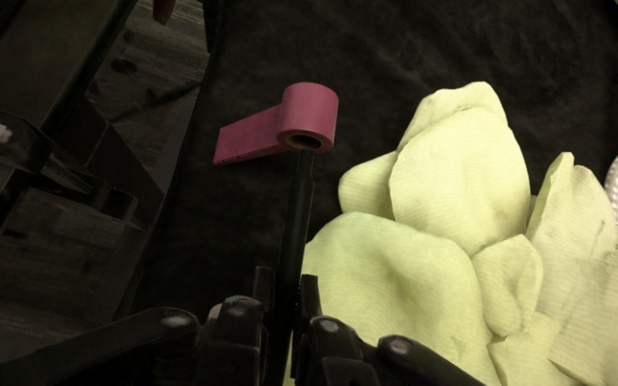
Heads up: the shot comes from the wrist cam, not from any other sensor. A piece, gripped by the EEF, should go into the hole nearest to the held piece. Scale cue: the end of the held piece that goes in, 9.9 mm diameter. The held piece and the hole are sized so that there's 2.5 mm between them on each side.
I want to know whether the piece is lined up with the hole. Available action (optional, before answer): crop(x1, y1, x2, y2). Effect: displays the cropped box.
crop(250, 110, 380, 240)
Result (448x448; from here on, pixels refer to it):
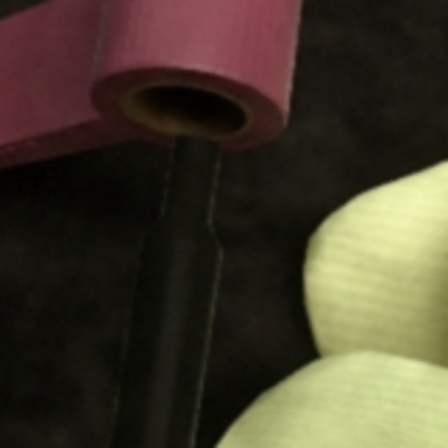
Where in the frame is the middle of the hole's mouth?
(187, 112)
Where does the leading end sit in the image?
(197, 142)
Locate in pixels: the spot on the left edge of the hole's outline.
(127, 103)
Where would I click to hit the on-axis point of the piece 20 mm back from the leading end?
(172, 302)
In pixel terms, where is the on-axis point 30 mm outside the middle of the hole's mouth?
(152, 343)
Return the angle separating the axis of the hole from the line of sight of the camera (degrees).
66
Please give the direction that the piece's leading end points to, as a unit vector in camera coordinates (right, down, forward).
[0.15, -0.98, 0.14]
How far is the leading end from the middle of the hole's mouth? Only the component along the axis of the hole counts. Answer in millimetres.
4.6 mm
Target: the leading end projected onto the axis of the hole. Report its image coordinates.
(182, 145)
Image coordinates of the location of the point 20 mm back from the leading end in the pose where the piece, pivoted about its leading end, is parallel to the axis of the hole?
(174, 297)
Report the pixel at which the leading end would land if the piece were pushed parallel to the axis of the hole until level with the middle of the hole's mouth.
(202, 108)
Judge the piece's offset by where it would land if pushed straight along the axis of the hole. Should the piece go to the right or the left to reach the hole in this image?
The left
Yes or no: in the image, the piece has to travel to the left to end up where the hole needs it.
Yes
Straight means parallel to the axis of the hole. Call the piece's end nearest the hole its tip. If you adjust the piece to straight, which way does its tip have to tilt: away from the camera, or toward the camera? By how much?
Away from the camera, 8 degrees
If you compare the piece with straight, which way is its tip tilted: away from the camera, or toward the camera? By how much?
Toward the camera, 8 degrees
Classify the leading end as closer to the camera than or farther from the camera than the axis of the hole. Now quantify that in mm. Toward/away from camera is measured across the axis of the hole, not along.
1.9 mm closer
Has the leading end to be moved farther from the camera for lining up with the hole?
yes
